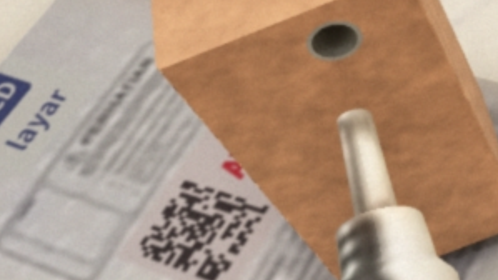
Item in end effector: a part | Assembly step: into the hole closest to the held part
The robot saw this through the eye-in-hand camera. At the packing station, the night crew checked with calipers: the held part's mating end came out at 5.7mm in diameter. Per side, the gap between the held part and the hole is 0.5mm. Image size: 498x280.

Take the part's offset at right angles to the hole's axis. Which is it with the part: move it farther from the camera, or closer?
Move it closer to the camera, 4.4 mm.
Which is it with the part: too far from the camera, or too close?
Too far from the camera, 4.4 mm.
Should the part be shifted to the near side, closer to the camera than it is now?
Yes
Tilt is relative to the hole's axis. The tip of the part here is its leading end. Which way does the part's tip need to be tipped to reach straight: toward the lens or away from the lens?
Away from the lens, by 10.6°.
